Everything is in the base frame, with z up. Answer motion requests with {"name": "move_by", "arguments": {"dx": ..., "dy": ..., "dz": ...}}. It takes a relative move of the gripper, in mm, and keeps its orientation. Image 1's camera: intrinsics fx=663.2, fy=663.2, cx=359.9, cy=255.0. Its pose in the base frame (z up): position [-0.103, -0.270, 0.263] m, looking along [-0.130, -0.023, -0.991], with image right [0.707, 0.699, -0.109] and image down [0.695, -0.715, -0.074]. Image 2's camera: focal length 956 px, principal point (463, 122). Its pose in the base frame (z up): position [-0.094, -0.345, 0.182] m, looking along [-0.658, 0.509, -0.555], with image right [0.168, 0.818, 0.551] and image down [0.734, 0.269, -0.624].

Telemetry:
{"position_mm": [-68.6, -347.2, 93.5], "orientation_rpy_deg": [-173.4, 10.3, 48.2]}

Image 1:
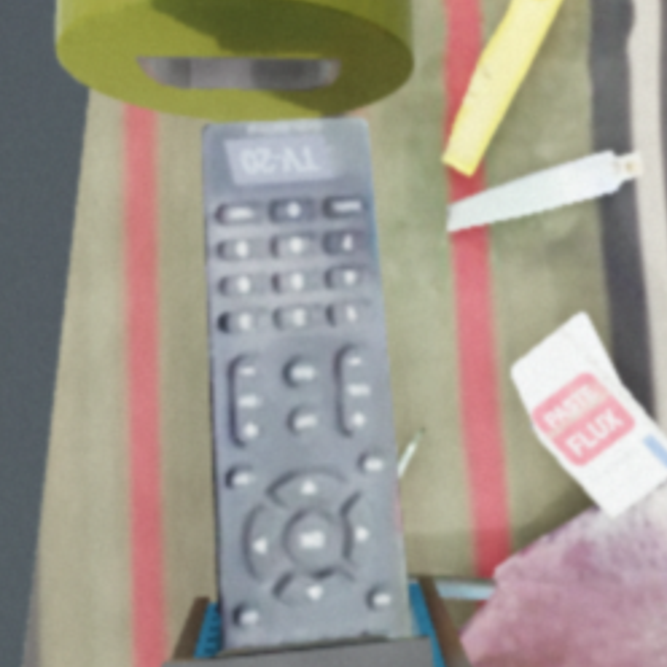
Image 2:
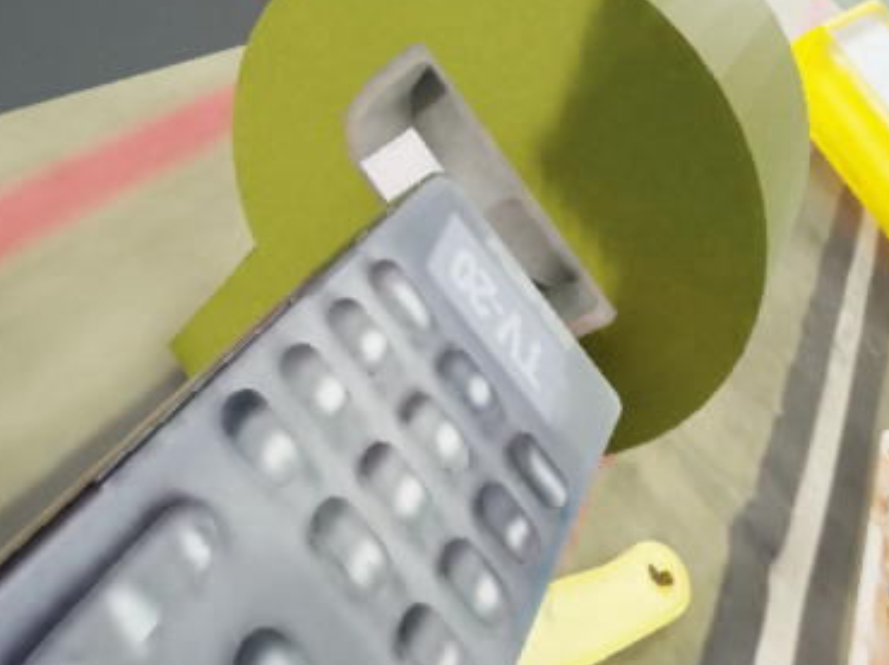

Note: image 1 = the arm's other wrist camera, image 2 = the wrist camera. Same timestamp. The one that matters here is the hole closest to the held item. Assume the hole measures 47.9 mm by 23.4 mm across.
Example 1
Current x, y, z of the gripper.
[-68.6, -347.2, 93.5]
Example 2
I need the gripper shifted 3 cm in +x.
{"name": "move_by", "arguments": {"dx": 30.0, "dy": 0.0, "dz": 0.0}}
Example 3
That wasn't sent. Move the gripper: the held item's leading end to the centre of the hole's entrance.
{"name": "move_by", "arguments": {"dx": -21.6, "dy": 3.0, "dz": -4.3}}
